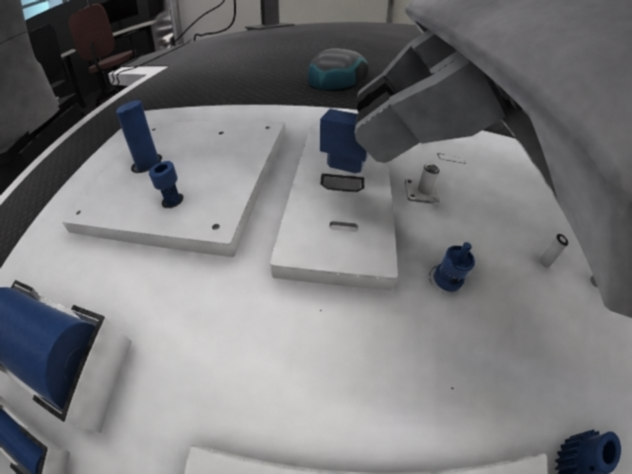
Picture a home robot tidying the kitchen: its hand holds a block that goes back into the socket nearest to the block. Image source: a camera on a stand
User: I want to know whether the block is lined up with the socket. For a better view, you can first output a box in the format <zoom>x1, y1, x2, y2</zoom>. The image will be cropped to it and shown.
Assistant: <zoom>270, 100, 400, 230</zoom>
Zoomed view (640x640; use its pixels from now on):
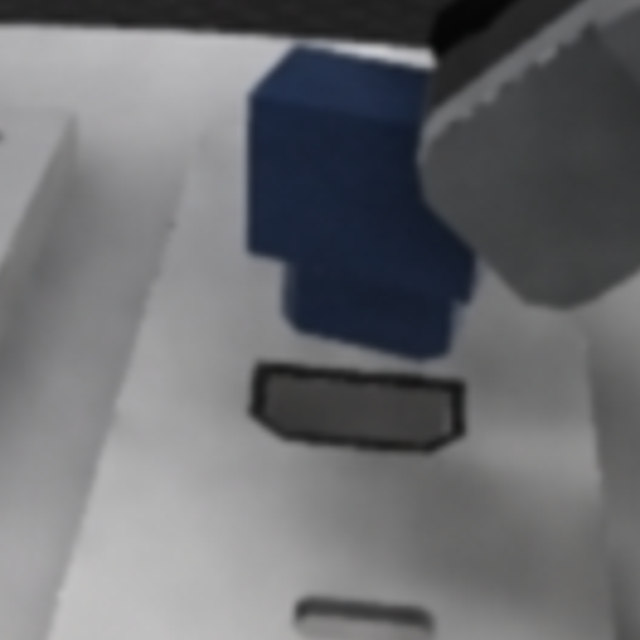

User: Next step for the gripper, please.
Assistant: Turn the block 15° counterclockwise, as seen from its top. Then guide it straight in.

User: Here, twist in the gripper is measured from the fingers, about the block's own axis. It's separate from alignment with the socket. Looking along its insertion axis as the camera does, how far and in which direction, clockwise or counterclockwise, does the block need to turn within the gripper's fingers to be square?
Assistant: It needs to turn 14° counterclockwise in the fingers.

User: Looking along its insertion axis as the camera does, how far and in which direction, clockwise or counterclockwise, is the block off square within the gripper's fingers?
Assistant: It's 14° clockwise off square in the fingers.

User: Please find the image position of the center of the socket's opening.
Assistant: [358, 407]

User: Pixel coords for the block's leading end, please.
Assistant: [369, 325]

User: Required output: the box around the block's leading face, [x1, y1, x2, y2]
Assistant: [285, 289, 463, 360]

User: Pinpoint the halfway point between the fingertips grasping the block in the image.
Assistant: [461, 141]

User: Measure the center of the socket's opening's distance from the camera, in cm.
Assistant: 14.3 cm

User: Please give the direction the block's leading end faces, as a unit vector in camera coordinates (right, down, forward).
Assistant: [0.00, 0.66, 0.75]

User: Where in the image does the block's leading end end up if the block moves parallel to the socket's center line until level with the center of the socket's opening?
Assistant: [362, 406]
